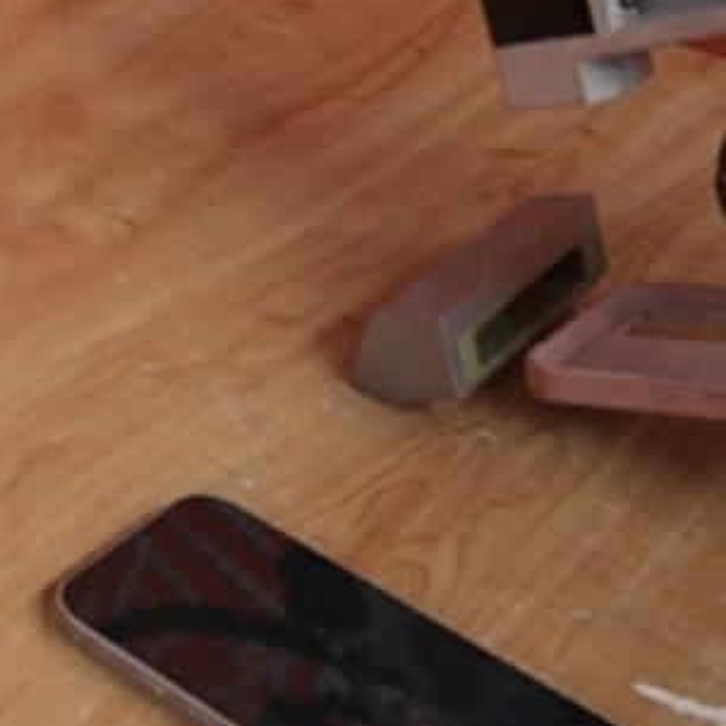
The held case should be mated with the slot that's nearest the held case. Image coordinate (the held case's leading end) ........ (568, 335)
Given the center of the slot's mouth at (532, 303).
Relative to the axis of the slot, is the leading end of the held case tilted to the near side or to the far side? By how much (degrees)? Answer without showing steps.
0.4° to the near side
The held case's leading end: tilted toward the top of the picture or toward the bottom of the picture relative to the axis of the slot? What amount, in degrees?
5.5° up
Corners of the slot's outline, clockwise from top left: (471, 331), (579, 242), (587, 277), (480, 369)
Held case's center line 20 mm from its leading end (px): (642, 341)
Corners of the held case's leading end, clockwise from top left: (519, 355), (611, 284), (614, 317), (523, 389)
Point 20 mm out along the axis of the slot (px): (603, 301)
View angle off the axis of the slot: 65.3°
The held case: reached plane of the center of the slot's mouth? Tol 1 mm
No
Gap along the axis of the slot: 9.3 mm
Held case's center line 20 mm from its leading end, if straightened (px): (641, 335)
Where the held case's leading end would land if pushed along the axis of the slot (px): (535, 336)
